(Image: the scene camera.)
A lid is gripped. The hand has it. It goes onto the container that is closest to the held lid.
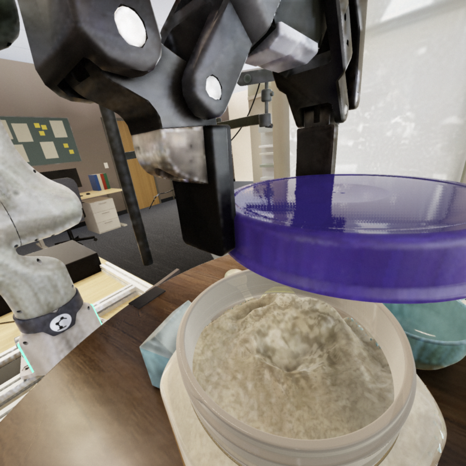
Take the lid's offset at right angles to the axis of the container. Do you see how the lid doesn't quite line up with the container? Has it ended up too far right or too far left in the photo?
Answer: It's ended up too far right.
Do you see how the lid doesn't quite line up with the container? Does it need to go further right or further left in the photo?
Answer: It needs to go further left.
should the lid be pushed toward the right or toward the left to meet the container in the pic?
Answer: toward the left
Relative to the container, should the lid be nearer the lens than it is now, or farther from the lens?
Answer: Nearer
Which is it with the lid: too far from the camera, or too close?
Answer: Too far from the camera, 21 mm.
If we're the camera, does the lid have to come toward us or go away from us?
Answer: toward us
